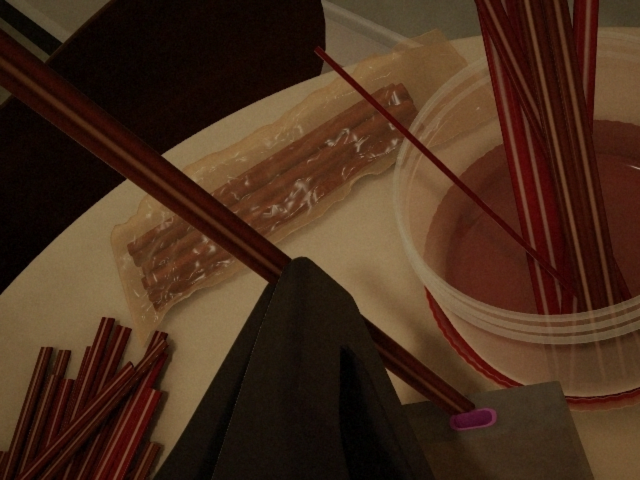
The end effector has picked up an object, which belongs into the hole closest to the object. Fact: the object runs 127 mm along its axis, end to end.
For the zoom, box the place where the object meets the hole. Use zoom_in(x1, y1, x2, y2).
zoom_in(370, 300, 540, 470)
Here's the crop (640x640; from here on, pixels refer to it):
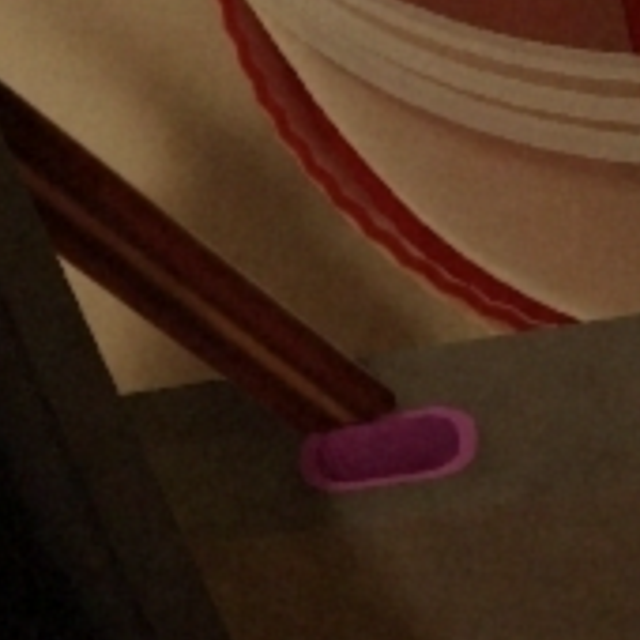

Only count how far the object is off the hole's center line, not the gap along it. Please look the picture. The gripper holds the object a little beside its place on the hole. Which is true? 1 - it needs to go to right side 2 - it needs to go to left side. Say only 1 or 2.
1

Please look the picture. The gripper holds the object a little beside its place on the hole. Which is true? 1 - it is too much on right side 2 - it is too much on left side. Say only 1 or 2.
2

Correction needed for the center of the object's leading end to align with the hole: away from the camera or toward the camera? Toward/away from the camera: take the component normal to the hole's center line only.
toward

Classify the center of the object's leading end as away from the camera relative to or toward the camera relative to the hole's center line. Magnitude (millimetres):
2.5 mm away

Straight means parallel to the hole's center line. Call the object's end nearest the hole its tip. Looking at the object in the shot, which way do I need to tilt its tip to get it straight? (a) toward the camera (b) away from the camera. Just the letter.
a
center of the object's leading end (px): (344, 411)
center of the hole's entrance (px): (387, 448)
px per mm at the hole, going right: 18.6
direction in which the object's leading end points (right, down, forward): [0.58, 0.49, 0.65]
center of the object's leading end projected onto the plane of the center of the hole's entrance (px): (350, 423)
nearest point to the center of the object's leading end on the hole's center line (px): (381, 436)
